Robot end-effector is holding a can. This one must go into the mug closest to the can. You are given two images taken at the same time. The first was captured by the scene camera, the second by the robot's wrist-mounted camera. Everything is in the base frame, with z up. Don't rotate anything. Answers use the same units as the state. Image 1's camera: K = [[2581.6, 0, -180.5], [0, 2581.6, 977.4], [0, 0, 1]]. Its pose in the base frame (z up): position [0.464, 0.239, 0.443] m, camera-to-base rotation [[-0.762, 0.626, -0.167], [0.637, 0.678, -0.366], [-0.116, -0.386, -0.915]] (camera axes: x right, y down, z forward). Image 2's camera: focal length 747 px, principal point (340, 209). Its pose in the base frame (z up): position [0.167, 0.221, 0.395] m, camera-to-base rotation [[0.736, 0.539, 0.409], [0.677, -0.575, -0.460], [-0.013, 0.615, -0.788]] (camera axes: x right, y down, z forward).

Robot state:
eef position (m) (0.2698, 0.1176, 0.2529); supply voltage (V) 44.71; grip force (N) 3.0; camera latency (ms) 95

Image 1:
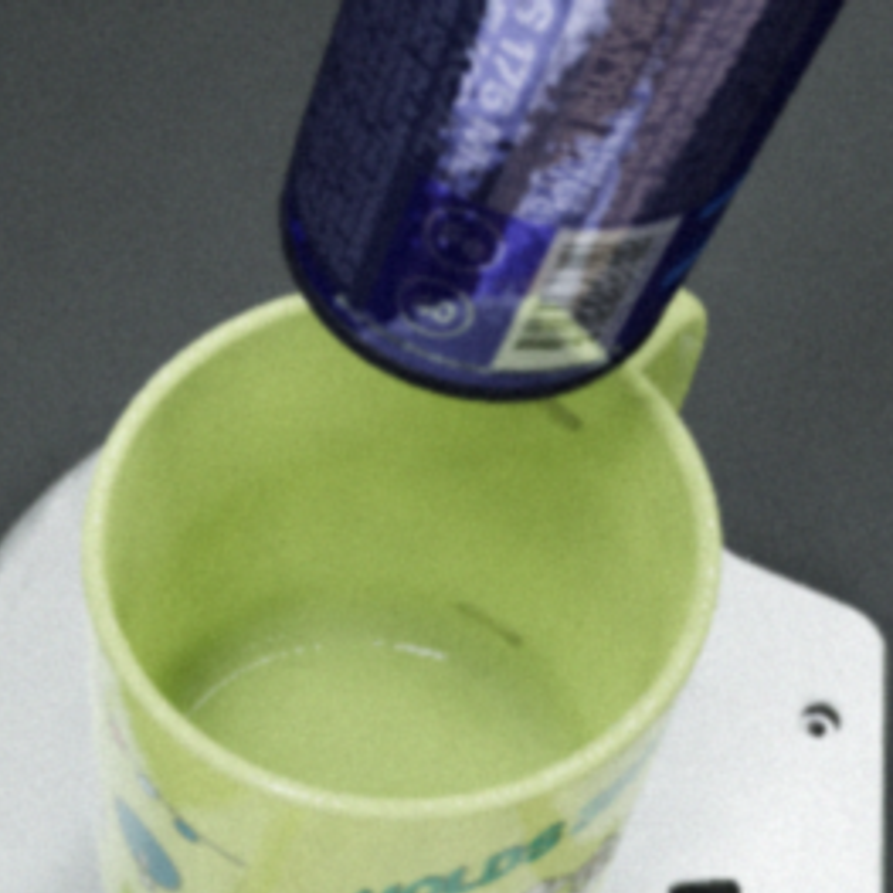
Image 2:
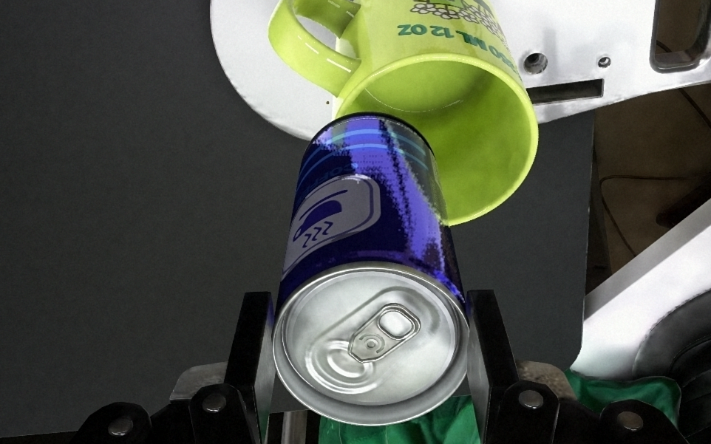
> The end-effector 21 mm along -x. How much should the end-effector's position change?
(-0.0210, 0.0000, 0.0000)
